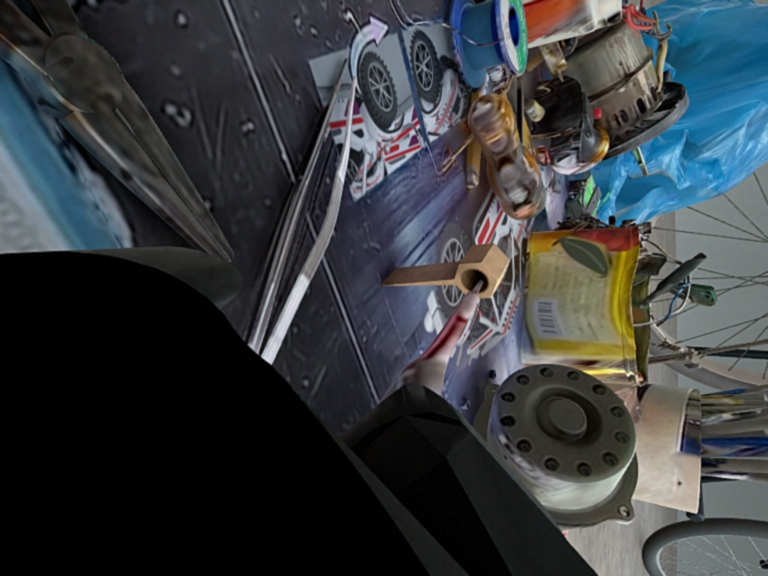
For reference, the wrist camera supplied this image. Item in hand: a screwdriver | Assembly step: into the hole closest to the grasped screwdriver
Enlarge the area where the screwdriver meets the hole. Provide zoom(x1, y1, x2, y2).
zoom(440, 250, 540, 350)
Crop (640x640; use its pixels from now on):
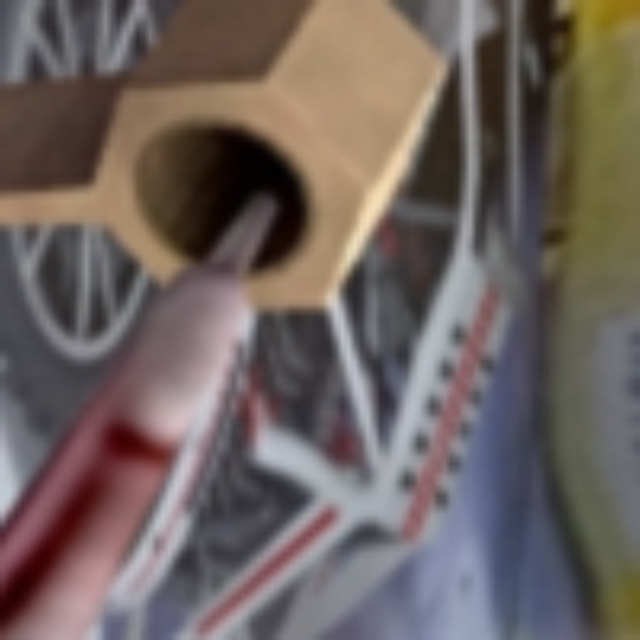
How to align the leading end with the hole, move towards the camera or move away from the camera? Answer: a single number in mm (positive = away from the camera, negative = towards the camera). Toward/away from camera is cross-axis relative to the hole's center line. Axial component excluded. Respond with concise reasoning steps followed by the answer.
Leading end at [265, 201], hole at [223, 200]
Gap along the axis ≈ 0.6 mm
Pushed straight in, it lands at [268, 196]
Its miss has a component of 26.5 px towards the camera
Scale that way ≈ 13.25 px/mm
Offset = 26.5 / 13.25 = 2.0 mm
Final answer: 2.0
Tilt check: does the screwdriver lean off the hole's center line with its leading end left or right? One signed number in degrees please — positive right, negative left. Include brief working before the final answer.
Leading end at [265, 201]
30 mm back along its center line: [97, 486]
If it were straight, that would be at [88, 484]
The difference has a component of 8.0 px right
At about 18.95 px/mm, that's 8.0 / 18.95 = 0.4 mm
Its back end leans asin(0.4 / 30) = 1° that way, so its leading end points left
Final answer: -1
